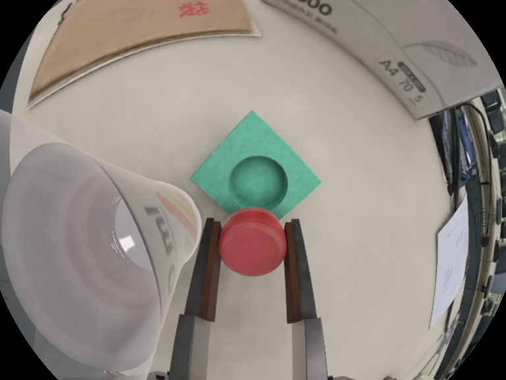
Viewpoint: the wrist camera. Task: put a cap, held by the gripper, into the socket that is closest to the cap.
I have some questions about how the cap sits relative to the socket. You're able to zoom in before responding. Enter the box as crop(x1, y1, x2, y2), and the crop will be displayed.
crop(140, 110, 350, 320)
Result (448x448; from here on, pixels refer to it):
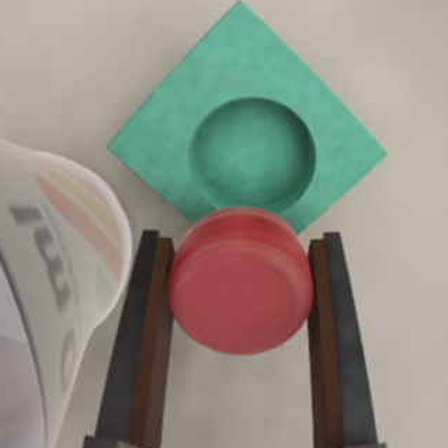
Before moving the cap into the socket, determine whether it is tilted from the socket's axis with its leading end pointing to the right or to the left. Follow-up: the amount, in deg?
0°
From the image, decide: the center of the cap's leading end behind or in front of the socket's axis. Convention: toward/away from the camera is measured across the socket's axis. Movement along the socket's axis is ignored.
Behind
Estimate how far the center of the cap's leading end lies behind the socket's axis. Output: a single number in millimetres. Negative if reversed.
22.5
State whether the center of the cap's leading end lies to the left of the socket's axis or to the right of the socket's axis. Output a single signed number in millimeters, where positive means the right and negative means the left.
-2.4
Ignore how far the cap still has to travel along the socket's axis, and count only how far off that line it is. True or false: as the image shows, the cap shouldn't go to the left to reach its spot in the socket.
True
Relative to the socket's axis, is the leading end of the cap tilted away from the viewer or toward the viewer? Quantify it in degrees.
Away, 5°
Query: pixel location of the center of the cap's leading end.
(241, 265)
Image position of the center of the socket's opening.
(252, 161)
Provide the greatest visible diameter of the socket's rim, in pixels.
128 px
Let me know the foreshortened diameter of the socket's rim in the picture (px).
121 px
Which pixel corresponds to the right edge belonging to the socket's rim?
(316, 162)
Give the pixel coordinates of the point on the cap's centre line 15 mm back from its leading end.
(239, 298)
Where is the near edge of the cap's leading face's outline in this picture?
(241, 205)
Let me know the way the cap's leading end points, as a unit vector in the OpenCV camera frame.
[0.02, -0.26, 0.97]
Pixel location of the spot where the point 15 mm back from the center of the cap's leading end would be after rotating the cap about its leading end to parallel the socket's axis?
(240, 302)
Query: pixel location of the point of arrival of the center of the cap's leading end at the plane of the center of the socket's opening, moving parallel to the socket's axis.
(242, 237)
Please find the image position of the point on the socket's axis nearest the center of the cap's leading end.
(252, 181)
